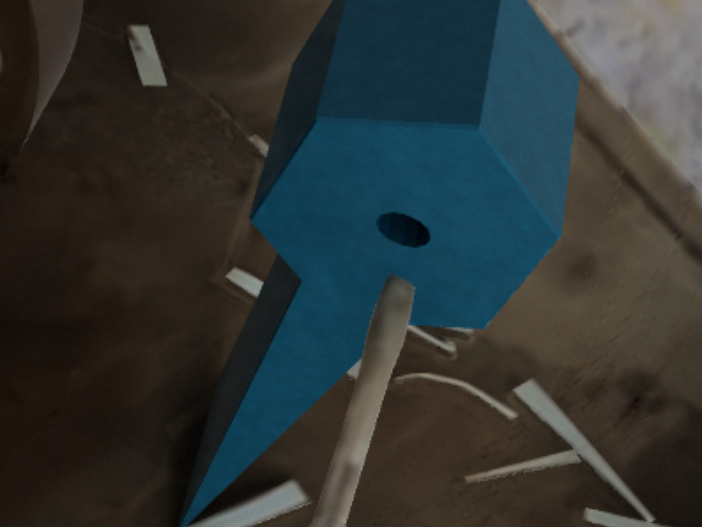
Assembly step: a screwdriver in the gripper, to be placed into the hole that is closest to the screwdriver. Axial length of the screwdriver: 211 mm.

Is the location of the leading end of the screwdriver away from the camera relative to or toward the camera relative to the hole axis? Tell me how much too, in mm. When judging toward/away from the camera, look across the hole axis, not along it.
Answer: 4.6 mm toward
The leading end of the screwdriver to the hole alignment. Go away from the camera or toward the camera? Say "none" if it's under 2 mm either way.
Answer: away
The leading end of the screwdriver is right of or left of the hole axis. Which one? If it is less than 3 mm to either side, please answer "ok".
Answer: ok
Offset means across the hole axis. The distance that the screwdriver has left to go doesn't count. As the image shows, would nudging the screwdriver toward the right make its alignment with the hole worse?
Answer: Yes
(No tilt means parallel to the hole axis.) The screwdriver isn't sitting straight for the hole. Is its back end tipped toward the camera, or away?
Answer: Toward
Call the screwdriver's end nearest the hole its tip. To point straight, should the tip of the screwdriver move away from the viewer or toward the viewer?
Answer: toward
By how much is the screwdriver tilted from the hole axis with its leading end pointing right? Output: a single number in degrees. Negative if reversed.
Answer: 3.3
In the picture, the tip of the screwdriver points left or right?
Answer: right
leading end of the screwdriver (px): (402, 280)
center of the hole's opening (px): (403, 230)
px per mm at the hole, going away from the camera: 5.5
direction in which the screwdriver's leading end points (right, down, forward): [0.14, -0.55, 0.82]
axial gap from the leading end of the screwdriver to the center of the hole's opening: 14.0 mm
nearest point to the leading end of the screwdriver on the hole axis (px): (388, 303)
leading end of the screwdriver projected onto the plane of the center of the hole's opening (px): (416, 206)
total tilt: 9.3°
